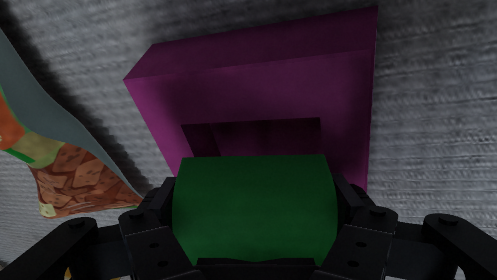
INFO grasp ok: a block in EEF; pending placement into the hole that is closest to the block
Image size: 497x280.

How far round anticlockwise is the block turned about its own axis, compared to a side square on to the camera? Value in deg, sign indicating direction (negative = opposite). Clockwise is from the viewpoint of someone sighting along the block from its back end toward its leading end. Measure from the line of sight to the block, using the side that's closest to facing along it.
-1
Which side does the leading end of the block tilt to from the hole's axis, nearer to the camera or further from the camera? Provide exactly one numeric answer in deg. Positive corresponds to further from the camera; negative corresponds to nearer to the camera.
16
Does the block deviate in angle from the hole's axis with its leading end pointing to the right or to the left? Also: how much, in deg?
12 degrees left
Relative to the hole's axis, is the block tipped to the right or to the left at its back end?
Right
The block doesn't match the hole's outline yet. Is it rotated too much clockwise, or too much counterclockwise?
It's rotated too much clockwise.
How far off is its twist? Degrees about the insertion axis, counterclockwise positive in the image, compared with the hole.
-11
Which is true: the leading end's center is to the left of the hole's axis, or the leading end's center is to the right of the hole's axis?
Right
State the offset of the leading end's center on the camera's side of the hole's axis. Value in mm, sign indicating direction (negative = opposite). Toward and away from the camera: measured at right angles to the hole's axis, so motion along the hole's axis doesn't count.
-9
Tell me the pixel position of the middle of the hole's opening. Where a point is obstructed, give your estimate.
(258, 174)
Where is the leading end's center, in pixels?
(252, 210)
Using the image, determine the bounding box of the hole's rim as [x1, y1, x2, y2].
[179, 116, 327, 217]
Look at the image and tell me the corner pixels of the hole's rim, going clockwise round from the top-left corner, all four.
(179, 124), (320, 116), (327, 217), (218, 211)
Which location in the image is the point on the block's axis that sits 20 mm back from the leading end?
(252, 238)
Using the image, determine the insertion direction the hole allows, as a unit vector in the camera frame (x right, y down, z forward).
[0.29, -0.78, 0.55]
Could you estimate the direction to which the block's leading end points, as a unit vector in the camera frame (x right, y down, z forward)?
[0.05, -0.65, 0.76]
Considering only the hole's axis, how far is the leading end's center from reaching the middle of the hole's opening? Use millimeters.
17 mm
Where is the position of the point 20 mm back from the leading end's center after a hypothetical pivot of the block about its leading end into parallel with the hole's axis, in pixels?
(241, 243)
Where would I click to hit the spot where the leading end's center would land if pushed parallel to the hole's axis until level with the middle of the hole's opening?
(259, 186)
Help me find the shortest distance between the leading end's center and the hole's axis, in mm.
9
